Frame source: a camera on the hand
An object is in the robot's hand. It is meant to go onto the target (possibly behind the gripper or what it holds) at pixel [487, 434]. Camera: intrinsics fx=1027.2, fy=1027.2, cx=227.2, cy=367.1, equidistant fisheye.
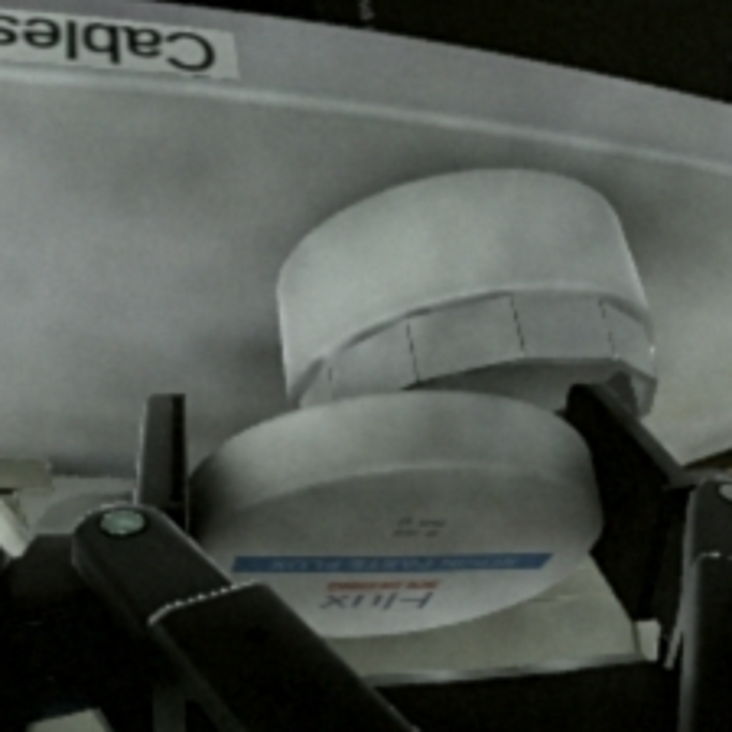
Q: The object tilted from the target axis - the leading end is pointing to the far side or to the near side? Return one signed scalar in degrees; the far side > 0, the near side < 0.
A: 9
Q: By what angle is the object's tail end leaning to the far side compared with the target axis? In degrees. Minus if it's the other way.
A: -9
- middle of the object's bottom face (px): (386, 495)
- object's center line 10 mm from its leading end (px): (393, 554)
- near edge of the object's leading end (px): (355, 390)
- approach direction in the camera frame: [-0.10, -0.90, 0.42]
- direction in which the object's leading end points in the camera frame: [-0.04, -0.83, 0.55]
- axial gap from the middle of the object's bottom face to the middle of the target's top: 7.8 mm
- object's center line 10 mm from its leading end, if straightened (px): (395, 557)
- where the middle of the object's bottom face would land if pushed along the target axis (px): (378, 447)
